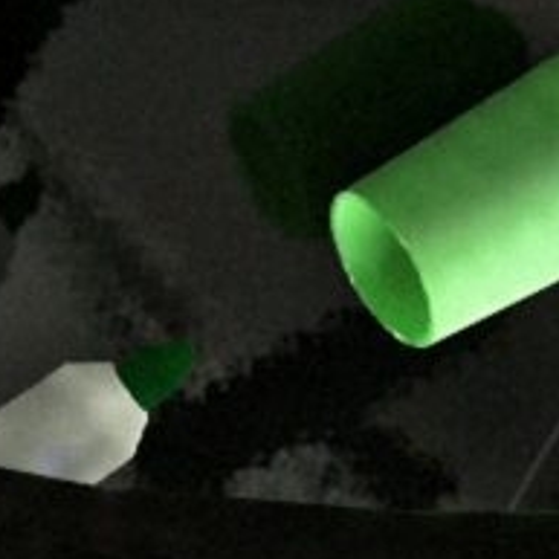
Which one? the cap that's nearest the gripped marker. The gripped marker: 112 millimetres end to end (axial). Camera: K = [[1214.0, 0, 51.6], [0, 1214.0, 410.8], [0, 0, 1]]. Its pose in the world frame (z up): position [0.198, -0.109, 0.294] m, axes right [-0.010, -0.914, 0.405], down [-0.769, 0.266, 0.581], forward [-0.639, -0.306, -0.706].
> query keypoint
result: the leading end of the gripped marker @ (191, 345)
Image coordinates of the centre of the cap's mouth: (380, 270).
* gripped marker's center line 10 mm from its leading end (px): (89, 417)
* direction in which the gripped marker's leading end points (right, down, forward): [0.80, -0.57, -0.18]
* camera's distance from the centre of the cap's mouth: 11.2 cm
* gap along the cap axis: 20.4 mm
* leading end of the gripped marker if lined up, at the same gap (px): (183, 383)
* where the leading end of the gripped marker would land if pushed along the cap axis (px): (410, 222)
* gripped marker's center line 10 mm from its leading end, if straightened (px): (81, 407)
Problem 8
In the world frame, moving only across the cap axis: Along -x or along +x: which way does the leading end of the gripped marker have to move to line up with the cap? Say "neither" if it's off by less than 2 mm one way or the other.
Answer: -x
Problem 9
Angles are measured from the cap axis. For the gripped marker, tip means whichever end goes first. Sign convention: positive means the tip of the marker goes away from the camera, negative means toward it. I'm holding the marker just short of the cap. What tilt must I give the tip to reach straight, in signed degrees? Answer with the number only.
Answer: 15.6
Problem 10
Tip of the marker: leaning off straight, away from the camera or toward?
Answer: Toward
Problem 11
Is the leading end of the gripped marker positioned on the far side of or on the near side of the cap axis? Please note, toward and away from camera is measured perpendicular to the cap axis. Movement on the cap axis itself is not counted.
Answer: near side
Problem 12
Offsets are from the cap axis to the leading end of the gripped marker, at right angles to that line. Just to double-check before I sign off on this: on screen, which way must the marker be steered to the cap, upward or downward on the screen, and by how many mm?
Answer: Downward, 2.3 mm
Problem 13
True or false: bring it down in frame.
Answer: True
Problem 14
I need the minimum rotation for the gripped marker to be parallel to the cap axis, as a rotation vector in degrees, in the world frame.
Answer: [7, 2, -15]
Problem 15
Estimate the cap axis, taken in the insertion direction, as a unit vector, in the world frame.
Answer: [0.31, -0.95, 0.00]
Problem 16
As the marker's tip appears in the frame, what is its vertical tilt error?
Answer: Tip tilted up
